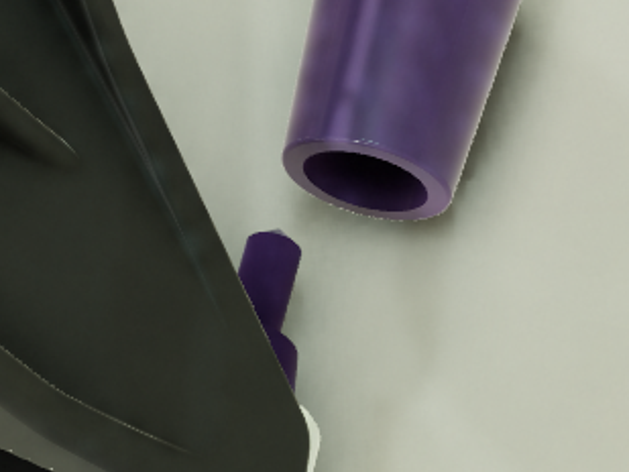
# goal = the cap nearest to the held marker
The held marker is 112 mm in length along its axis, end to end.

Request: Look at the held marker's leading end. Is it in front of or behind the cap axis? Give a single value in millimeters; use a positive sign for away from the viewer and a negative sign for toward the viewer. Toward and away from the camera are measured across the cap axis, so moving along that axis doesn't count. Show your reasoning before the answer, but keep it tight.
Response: Leading end at (279, 228), cap at (365, 181)
Gap along the axis ≈ 4.5 mm
Pushed straight in, it lands at (291, 183)
Its miss has a component of 21.3 px away from the viewer
Scale that way ≈ 4.58 px/mm
Offset = 21.3 / 4.58 = 4.7 mm
Answer: 4.7
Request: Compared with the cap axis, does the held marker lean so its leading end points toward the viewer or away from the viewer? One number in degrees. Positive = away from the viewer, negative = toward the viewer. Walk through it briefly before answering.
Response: If it were straight, the held marker would be seen about 67° from end-on
It's seen about 60° from end-on
Its back end leans 67 - 60 = 7° toward the viewer, so its leading end points away from the viewer
Answer: 7
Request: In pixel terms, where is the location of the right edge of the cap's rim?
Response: (427, 199)
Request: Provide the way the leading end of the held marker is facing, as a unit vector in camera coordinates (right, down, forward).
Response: [0.22, -0.80, 0.55]
